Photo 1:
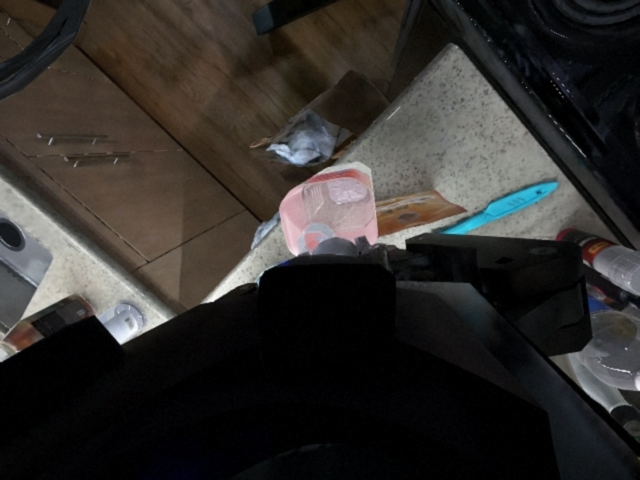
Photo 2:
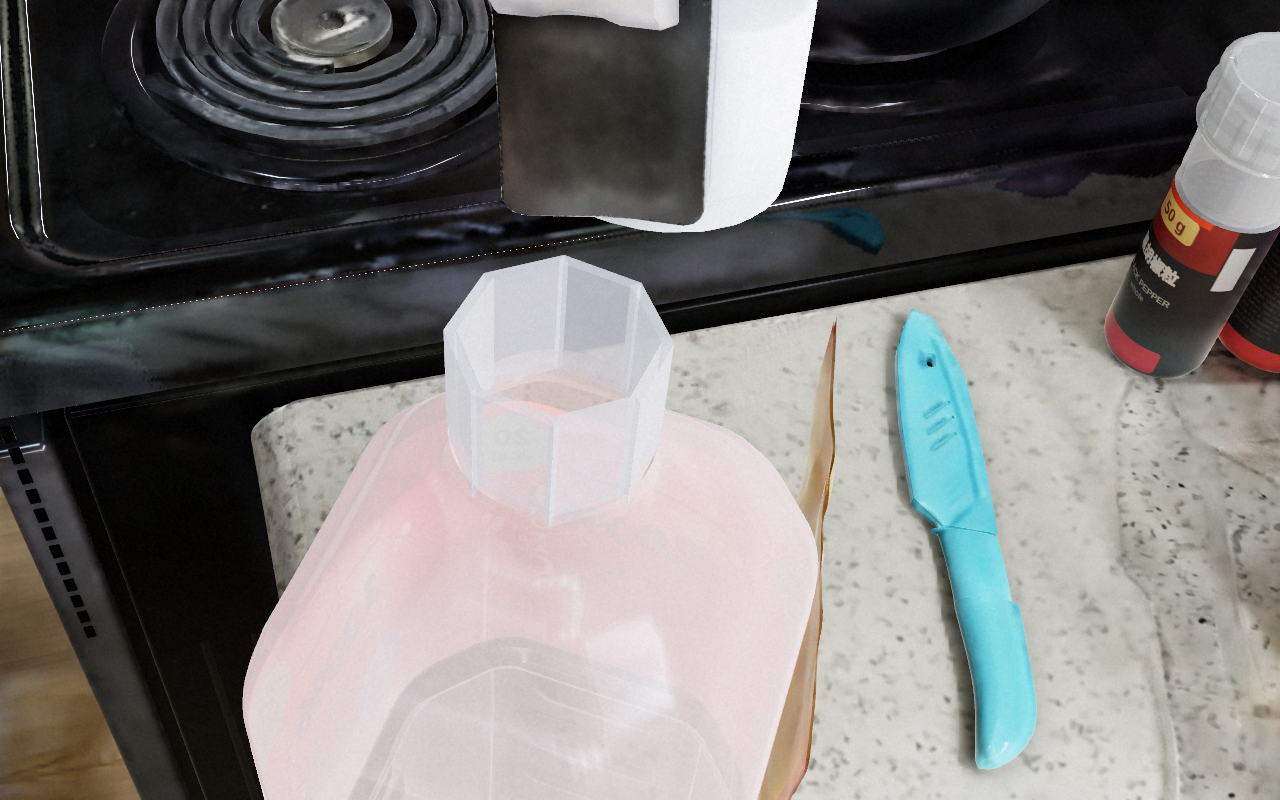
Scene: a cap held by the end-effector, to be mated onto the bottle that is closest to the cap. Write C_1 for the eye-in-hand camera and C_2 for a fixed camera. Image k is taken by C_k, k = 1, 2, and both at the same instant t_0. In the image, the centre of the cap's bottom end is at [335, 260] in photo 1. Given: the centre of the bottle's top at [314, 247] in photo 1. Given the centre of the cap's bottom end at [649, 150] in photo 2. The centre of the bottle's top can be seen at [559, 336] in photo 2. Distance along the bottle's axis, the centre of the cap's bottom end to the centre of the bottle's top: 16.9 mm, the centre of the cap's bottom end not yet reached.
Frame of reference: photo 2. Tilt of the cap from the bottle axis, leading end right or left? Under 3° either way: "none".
left

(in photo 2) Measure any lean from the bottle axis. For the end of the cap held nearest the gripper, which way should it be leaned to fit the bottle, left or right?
left

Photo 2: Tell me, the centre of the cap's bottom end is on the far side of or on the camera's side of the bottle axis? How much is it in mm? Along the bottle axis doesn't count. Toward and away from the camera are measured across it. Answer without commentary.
far side, 15.2 mm

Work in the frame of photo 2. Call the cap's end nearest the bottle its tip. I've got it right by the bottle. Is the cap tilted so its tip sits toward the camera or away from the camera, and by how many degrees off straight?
Tip toward the camera, 8°
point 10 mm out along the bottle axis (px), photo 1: [311, 253]
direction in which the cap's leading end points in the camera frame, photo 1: [0.01, -0.34, 0.94]
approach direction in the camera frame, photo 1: [0.17, -0.34, 0.93]
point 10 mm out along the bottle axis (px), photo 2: [562, 278]
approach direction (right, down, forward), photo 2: [-0.08, 0.64, 0.77]
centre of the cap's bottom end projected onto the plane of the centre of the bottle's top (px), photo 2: [637, 253]
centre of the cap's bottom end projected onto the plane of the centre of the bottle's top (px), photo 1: [338, 250]
